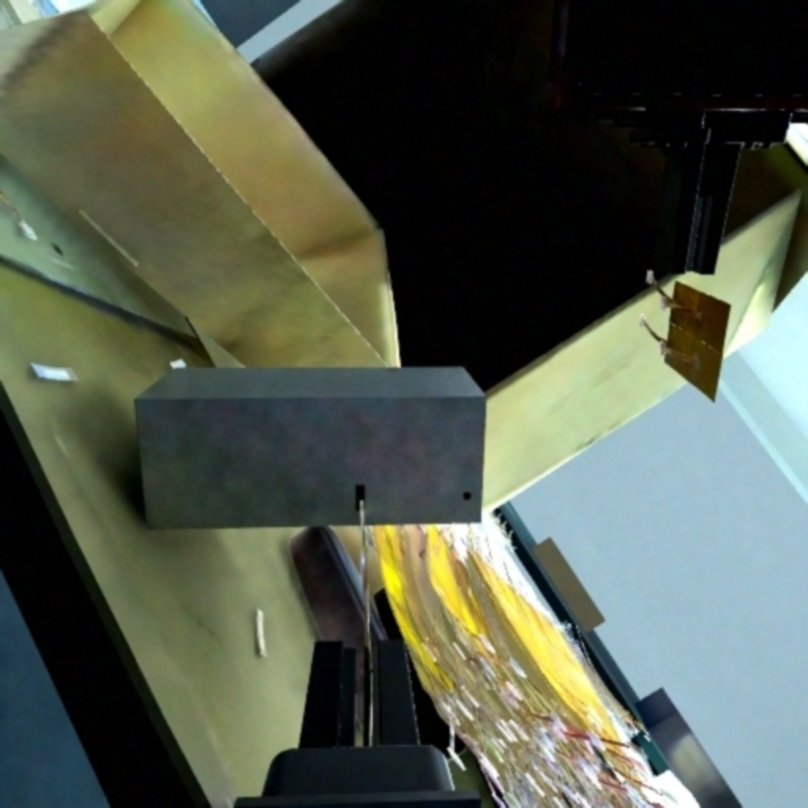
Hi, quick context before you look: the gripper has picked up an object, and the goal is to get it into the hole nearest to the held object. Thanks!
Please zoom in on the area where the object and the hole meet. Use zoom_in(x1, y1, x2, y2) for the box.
zoom_in(280, 450, 440, 610)
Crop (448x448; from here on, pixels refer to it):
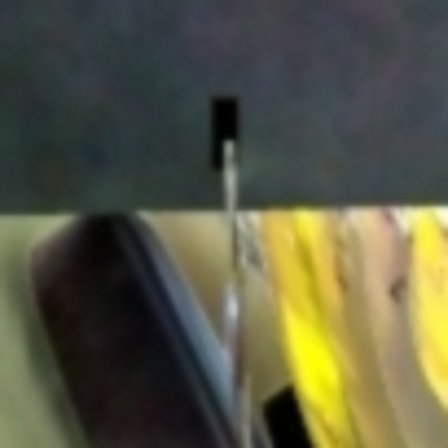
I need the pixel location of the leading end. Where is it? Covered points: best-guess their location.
(229, 164)
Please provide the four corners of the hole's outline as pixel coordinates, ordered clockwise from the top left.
(212, 100), (237, 99), (238, 167), (213, 167)
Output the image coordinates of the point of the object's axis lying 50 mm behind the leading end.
(236, 397)
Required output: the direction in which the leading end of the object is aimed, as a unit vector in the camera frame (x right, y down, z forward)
[-0.07, -0.33, 0.94]
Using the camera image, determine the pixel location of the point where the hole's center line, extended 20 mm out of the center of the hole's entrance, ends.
(227, 200)
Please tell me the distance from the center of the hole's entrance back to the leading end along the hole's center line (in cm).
0.09 cm
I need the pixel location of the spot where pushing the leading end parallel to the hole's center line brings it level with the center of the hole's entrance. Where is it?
(229, 162)
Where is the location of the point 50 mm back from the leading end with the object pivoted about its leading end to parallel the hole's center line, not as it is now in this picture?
(235, 364)
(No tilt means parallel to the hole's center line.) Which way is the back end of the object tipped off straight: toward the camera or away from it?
The back end is tipped away from the camera.
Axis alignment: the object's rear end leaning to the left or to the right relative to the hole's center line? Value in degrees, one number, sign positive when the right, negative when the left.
0
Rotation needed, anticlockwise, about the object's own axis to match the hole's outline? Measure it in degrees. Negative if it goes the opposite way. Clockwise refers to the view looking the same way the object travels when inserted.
0
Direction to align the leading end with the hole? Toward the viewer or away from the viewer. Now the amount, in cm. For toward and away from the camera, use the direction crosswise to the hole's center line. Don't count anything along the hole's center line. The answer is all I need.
toward, 0.39 cm
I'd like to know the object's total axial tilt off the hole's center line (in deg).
4°
